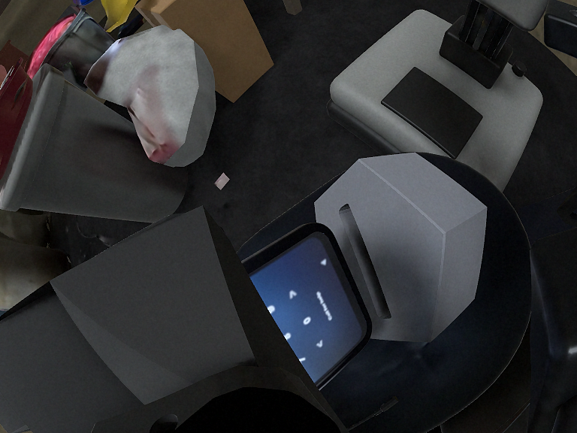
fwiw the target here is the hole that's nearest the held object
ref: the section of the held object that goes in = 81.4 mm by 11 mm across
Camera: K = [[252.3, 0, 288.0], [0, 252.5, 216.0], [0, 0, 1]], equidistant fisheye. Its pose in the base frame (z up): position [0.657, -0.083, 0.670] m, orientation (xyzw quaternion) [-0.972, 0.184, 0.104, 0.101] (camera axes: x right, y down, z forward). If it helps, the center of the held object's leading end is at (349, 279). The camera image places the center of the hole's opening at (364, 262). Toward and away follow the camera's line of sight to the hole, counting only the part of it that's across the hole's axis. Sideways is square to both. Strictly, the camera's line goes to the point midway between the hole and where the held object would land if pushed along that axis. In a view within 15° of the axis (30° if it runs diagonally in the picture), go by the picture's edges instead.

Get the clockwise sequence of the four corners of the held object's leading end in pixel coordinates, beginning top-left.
(320, 227), (331, 225), (375, 324), (363, 322)
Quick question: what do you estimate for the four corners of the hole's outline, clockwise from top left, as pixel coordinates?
(337, 210), (347, 202), (392, 318), (378, 318)
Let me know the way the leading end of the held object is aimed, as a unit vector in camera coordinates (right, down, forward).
[0.76, -0.43, 0.49]
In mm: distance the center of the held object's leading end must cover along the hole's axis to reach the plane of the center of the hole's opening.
29.8 mm
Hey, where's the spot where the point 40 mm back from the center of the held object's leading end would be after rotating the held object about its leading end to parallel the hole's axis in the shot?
(285, 306)
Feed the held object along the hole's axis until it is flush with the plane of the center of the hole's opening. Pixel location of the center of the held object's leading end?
(386, 262)
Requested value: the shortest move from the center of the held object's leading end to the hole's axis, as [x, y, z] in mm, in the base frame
[-11.8, 4.2, -17.4]
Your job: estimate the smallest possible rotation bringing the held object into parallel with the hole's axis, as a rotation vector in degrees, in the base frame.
[-8, -3, -12]
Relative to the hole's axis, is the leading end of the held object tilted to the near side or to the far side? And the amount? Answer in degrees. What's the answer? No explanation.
Far side, 2°
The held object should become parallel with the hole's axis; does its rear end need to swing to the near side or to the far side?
Far side
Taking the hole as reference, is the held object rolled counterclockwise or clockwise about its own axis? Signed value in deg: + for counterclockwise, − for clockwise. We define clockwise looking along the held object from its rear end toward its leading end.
-15
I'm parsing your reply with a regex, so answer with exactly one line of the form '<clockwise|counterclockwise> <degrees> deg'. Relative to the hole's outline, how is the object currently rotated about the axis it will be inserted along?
clockwise 15 deg
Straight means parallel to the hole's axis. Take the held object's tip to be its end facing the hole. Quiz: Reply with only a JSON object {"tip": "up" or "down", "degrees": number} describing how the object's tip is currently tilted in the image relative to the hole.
{"tip": "up", "degrees": 15}
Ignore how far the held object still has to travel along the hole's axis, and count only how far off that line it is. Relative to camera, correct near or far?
Far
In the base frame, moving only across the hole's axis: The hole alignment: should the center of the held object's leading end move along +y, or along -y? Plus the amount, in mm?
+y, 4.2 mm
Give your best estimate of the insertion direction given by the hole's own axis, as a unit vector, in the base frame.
[0.83, 0.00, -0.56]
